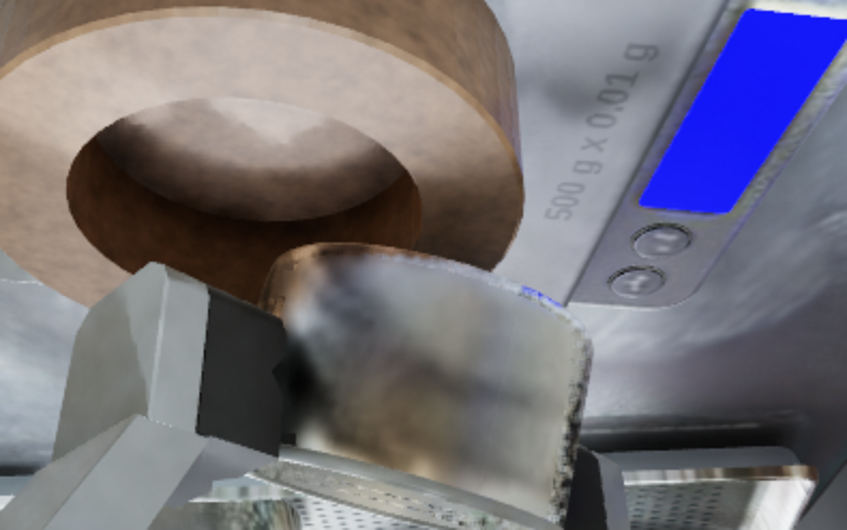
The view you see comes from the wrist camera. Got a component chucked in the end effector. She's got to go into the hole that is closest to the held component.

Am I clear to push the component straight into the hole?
Not yet. Swing the component's rear end 13° to the right and 16° toward the viewer, pivoting on its leading end. Shift the component 22.6 mm to the left and 1.2 mm toward the viewer. Then slide it straight in.
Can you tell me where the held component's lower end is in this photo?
(433, 302)
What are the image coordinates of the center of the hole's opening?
(247, 216)
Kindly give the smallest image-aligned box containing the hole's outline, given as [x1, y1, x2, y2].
[66, 97, 423, 306]
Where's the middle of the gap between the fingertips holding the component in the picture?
(380, 380)
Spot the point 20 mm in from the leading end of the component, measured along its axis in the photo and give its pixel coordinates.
(390, 467)
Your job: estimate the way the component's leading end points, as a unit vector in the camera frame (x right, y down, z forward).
[0.25, -0.92, 0.30]
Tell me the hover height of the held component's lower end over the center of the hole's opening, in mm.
10.6 mm
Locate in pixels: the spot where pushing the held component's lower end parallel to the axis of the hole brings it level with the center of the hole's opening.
(431, 229)
